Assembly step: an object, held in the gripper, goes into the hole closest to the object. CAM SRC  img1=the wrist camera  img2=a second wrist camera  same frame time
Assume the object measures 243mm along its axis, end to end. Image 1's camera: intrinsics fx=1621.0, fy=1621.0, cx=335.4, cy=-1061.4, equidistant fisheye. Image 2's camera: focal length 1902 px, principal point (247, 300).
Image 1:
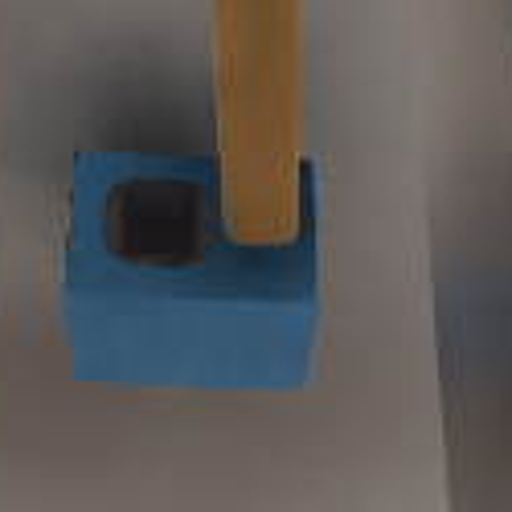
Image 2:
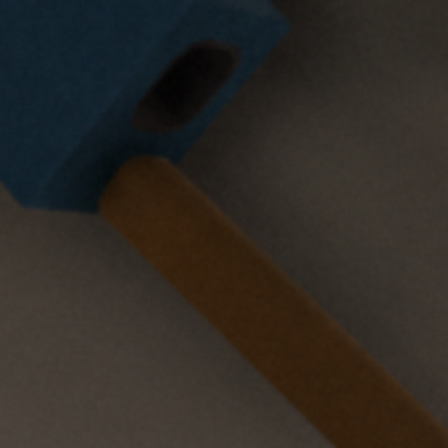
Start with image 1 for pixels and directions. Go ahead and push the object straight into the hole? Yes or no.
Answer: No. Tilt the object's tail end 4° to the right, pivoting on its leading end. Move the object 9.7 mm to the left. Then guide it straight in.
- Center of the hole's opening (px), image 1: (158, 222)
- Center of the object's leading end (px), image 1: (261, 220)
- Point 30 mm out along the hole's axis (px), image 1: (160, 67)
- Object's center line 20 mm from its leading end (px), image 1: (258, 116)
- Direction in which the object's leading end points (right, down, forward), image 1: [-0.02, 0.96, 0.26]
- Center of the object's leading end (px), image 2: (127, 180)
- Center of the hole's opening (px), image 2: (186, 87)
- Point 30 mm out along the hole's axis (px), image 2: (413, 336)
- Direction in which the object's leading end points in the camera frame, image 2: [-0.67, -0.66, 0.33]
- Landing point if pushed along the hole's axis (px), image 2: (118, 170)
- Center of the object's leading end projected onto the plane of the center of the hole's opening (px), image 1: (260, 226)
